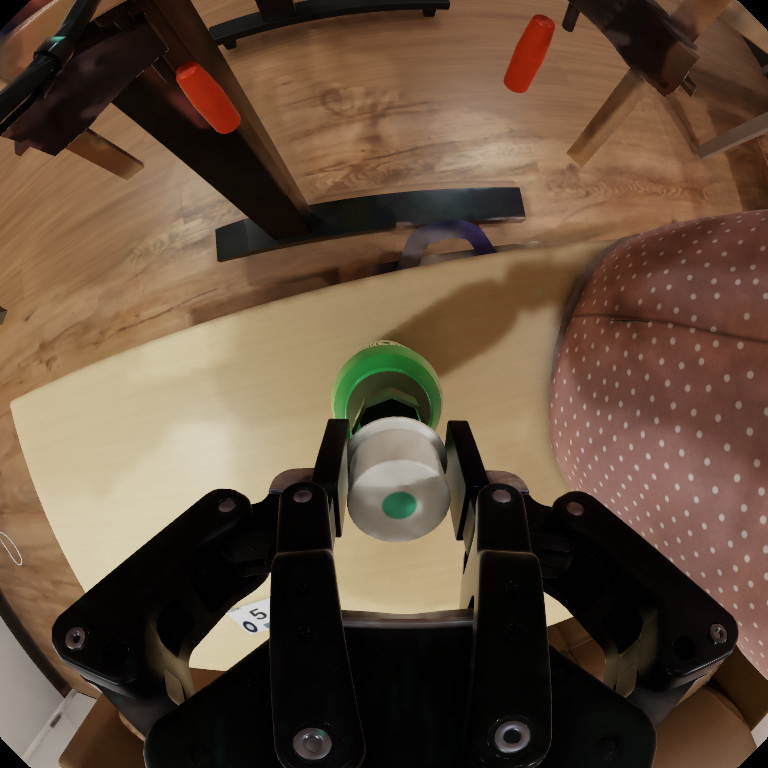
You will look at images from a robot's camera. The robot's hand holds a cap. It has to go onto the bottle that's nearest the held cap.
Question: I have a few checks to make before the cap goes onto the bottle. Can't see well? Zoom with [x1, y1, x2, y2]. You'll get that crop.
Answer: [290, 310, 510, 530]
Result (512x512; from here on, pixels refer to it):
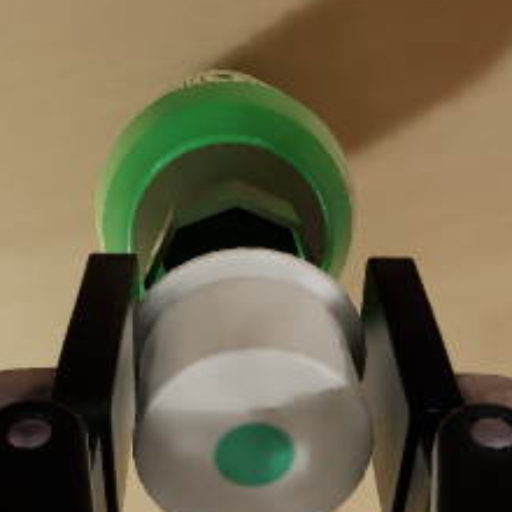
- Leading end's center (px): [244, 358]
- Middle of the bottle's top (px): [233, 287]
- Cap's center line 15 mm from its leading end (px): [251, 417]
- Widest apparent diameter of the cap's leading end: 243 px
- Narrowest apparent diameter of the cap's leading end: 209 px
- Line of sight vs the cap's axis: 31 deg
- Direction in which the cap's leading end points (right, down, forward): [-0.04, -0.31, 0.95]
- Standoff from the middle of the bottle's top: 15 mm
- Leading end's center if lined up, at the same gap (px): [236, 315]
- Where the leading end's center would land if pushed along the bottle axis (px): [240, 327]
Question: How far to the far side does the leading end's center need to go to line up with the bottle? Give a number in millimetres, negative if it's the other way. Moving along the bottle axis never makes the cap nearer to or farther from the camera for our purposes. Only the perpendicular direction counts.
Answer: -7
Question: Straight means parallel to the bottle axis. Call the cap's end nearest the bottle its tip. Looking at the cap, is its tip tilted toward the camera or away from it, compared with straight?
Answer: toward
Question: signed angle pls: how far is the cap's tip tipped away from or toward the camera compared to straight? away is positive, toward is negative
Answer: -10°
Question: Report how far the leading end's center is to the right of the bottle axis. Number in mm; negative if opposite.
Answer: 0
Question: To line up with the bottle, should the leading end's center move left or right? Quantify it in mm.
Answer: 0 mm
